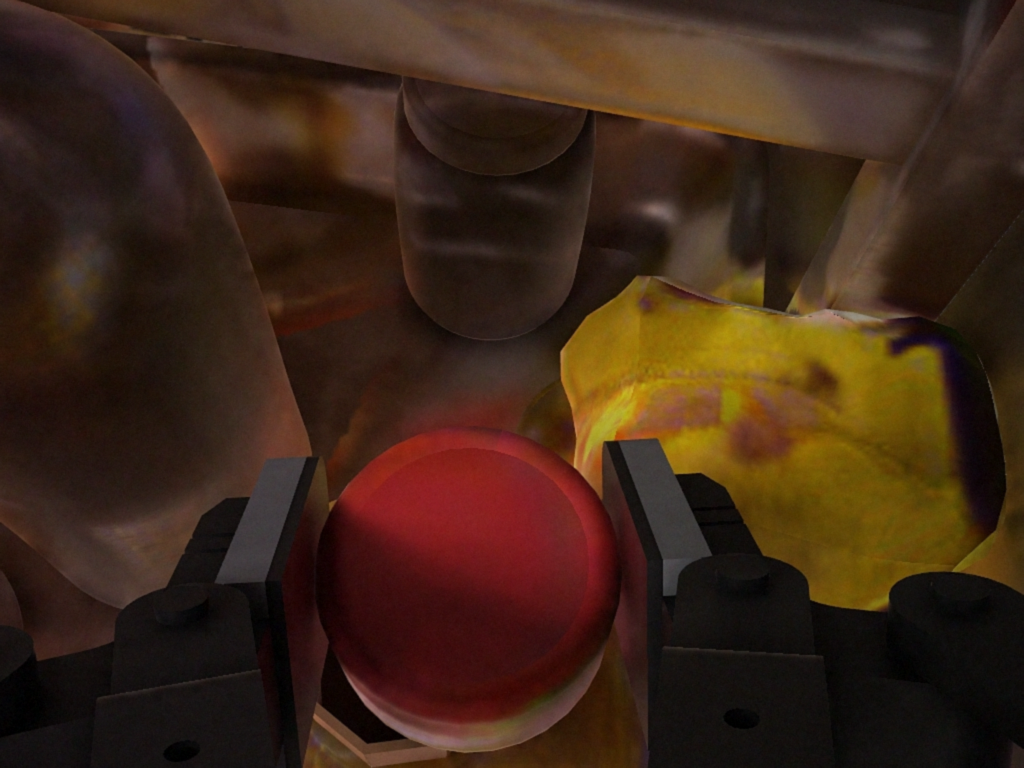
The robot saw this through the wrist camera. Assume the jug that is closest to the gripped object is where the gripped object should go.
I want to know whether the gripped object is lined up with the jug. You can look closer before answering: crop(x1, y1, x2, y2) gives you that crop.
crop(190, 228, 730, 768)
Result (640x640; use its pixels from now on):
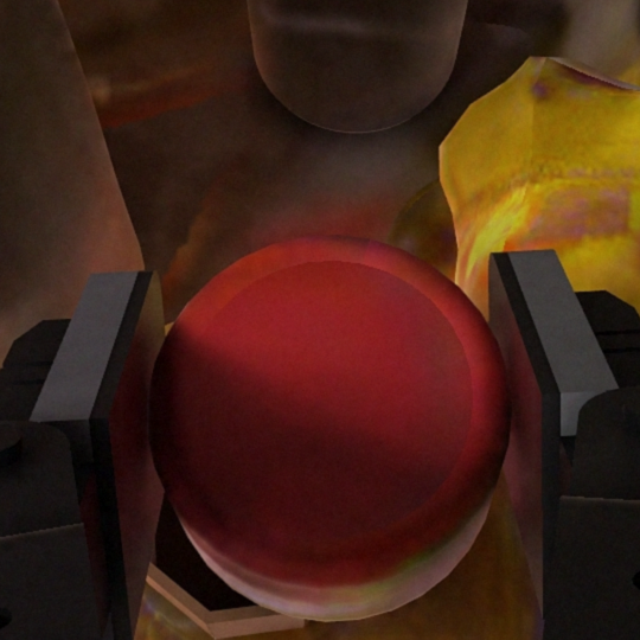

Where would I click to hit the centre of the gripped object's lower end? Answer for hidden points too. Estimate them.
(333, 455)

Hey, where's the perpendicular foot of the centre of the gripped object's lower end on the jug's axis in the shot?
(233, 459)

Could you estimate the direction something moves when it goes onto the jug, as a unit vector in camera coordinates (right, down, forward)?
[-0.04, 0.40, 0.92]

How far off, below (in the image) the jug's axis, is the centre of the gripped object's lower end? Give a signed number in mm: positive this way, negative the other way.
-0.6

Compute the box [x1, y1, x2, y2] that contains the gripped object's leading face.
[171, 303, 495, 622]

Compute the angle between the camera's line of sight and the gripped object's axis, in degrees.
15°

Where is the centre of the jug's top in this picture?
(244, 500)

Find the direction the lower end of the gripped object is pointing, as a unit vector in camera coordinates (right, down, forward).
[-0.02, 0.44, 0.90]

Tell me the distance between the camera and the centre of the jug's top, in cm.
18.5 cm

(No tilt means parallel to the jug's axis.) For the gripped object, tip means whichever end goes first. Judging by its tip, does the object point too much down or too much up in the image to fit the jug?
down

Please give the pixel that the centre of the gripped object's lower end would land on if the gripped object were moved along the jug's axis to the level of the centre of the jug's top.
(333, 496)

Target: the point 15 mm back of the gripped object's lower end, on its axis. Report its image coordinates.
(332, 415)
